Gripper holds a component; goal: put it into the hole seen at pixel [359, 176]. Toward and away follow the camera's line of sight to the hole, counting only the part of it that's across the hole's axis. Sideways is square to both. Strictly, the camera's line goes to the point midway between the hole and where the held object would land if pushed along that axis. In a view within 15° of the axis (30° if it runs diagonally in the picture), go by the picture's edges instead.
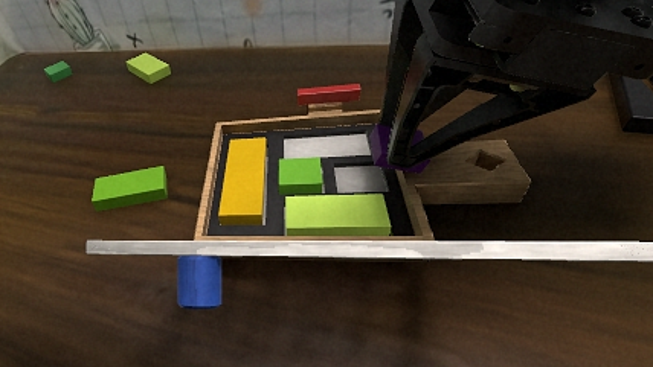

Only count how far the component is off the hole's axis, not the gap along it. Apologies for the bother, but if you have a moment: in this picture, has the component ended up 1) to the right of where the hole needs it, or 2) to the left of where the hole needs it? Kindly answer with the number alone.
1
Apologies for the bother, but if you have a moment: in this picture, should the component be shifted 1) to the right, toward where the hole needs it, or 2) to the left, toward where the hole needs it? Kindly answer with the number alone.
2
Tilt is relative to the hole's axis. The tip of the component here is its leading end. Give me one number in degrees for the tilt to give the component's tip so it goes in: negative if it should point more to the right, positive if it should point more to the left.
-16.8°
